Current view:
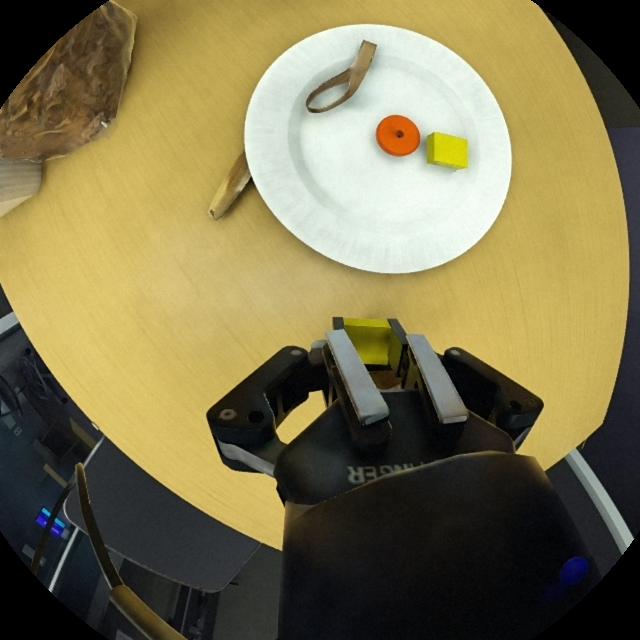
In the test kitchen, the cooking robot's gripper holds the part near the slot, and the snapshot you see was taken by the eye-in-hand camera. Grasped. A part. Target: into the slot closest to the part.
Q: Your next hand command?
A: Roll the part 6° counterclockwise, as seen from its rear end. Shift the part 9.5 mm right and 1.2 mm toward the camera. Then slide it straight in.

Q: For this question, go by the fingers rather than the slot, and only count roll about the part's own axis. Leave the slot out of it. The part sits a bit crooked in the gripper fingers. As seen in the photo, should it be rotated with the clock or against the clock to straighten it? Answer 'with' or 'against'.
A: against

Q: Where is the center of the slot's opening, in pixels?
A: [376, 364]

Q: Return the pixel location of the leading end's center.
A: [362, 359]

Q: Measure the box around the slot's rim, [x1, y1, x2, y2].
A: [350, 359, 402, 371]

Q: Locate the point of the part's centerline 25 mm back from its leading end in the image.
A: [366, 325]

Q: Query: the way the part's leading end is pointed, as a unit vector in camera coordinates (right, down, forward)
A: [-0.02, 0.92, 0.39]

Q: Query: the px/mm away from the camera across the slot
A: 0.8

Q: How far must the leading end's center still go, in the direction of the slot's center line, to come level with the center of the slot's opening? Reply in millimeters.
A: 2.4 mm

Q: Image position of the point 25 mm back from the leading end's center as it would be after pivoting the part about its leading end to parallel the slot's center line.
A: [366, 325]

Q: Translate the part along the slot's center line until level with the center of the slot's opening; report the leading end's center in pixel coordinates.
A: [362, 362]
